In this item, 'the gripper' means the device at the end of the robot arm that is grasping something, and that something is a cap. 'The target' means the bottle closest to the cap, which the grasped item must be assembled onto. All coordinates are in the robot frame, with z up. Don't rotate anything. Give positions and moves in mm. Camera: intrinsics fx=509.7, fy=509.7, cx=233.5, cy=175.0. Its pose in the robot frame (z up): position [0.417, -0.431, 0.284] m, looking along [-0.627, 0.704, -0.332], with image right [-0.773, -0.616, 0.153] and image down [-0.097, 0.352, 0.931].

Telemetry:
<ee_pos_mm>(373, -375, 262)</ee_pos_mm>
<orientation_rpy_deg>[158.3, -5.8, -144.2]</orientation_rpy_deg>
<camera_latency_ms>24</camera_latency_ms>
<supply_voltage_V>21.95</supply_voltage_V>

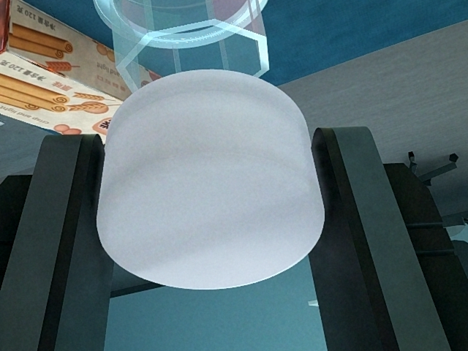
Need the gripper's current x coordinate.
373 mm
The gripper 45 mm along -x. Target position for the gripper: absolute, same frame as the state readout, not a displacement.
(328, -375, 262)
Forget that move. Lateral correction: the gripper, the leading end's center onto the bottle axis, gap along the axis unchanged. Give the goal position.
(373, -375, 262)
